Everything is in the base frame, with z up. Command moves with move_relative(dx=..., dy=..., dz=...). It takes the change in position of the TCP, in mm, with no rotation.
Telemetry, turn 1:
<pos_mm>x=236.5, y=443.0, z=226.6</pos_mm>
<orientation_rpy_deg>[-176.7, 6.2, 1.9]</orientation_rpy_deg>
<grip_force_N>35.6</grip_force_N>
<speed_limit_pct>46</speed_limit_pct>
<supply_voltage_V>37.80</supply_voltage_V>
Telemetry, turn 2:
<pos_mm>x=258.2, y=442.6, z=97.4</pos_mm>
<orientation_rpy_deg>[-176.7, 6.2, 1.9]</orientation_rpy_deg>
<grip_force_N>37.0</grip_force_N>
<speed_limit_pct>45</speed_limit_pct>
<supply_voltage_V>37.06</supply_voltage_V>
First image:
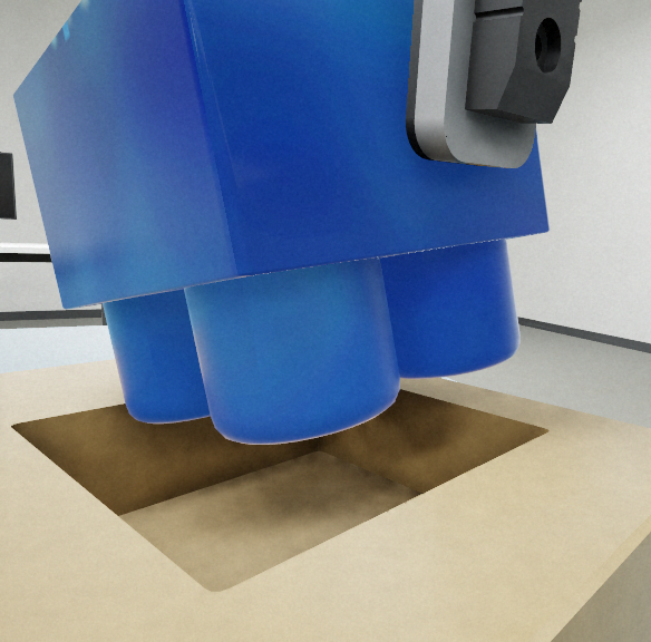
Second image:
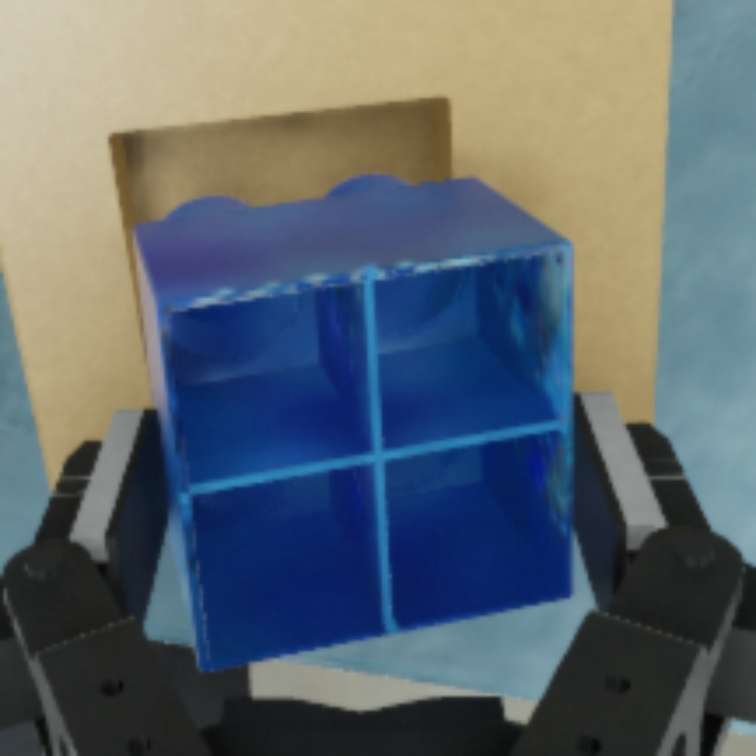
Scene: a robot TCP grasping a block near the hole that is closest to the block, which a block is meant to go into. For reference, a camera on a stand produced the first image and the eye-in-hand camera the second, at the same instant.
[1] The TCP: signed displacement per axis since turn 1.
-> x=21.7, y=-0.4, z=-129.2
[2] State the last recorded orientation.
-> [-176.7, 6.2, 1.9]
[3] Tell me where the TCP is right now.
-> x=258.2, y=442.6, z=97.4
